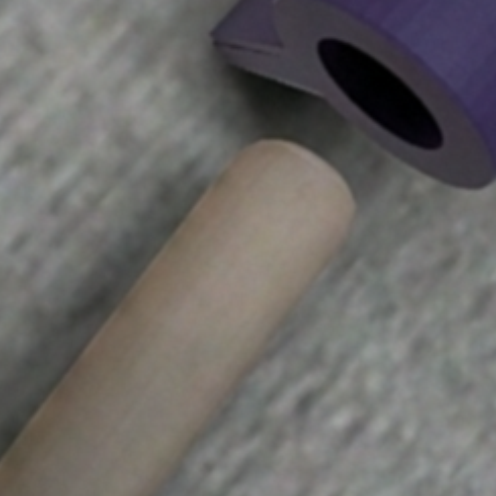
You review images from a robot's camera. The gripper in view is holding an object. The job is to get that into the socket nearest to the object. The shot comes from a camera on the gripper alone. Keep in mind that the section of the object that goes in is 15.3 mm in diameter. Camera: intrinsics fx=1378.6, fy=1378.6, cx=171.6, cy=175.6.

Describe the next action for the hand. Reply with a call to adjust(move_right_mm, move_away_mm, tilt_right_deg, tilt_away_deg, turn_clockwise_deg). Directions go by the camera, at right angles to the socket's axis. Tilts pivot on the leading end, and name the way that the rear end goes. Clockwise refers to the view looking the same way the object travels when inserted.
adjust(0.1, -9.0, -5, 0, 0)
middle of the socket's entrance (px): (378, 94)
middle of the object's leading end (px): (315, 165)
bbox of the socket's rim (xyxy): [316, 37, 443, 149]
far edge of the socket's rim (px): (363, 112)
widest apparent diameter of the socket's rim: 162 px
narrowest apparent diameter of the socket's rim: 50 px
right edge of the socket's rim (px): (440, 148)
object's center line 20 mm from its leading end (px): (206, 314)
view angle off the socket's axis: 72°
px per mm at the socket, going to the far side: 3.0
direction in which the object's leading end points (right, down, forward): [0.59, -0.79, 0.17]
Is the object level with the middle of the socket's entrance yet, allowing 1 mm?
no
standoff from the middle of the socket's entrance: 7.7 mm
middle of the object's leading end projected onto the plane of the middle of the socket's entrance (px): (360, 113)
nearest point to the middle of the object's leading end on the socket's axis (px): (330, 149)
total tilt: 5°
